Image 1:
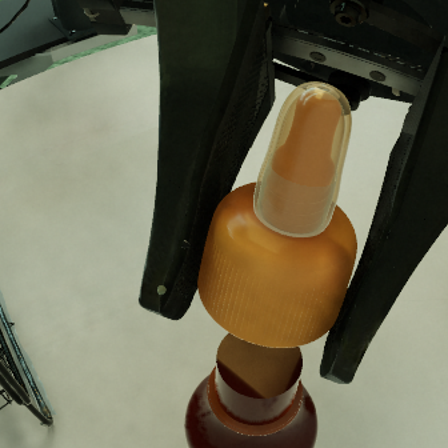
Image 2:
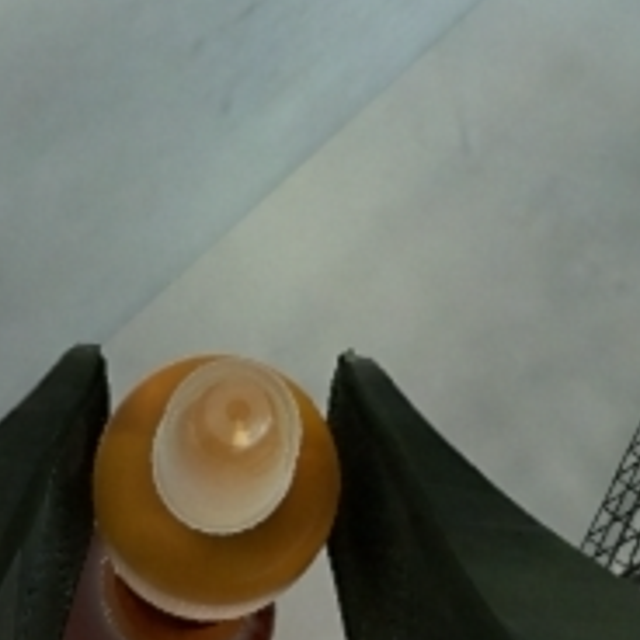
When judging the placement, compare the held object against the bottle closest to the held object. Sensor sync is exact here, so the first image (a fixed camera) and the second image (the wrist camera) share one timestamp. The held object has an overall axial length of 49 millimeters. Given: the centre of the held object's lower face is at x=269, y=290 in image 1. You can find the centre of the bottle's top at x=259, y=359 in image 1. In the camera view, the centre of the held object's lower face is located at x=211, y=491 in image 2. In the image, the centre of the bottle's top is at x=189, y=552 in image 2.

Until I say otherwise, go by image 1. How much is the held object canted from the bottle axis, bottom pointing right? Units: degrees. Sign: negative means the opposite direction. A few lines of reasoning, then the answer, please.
Bottom at x=269, y=290
30 mm back along its center line: x=300, y=182
If it were straight, that would be at x=282, y=192
The difference has a component of 16.3 px right
At about 5.55 px/mm, that's 16.3 / 5.55 = 2.9 mm
Its top leans asin(2.9 / 30) = 6° that way, so its bottom points left
Answer: -6
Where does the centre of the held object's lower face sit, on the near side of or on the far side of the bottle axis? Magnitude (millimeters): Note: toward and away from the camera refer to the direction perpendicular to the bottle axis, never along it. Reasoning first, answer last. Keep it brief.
Image 1: bottom at x=269, y=290, bottle at x=259, y=359
Image 2: bottom at x=211, y=491, bottle at x=189, y=552
Let g be the gap along the axis, d the offset away from image 1's camera, and s the offset to the right in image 1
s ≈ 0.0 mm
In image 1 it looks 15.6 mm out along the axis: 0.48 g + 0.88 d = 15.6
In image 2 it looks 8.5 mm out along the axis: 0.26 g - 0.85 d - 0.46 s = 8.5
Solving: g = 32.6 mm, d = 0.0 mm
Answer: 0.0 mm
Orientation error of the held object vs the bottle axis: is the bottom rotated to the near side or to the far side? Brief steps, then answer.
If it were straight, the held object would be seen about 37° from end-on
It's seen about 44° from end-on
Its top leans 44 - 37 = 7° to the far side, so its bottom points to the near side
Answer: near side
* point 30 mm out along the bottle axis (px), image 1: x=269, y=296
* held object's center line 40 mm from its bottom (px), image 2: x=227, y=415
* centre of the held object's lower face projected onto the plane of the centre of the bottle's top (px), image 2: x=189, y=551
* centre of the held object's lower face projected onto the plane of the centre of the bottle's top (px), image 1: x=259, y=359
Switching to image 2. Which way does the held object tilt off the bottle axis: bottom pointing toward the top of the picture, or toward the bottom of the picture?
up
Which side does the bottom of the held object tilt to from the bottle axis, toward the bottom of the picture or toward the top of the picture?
up
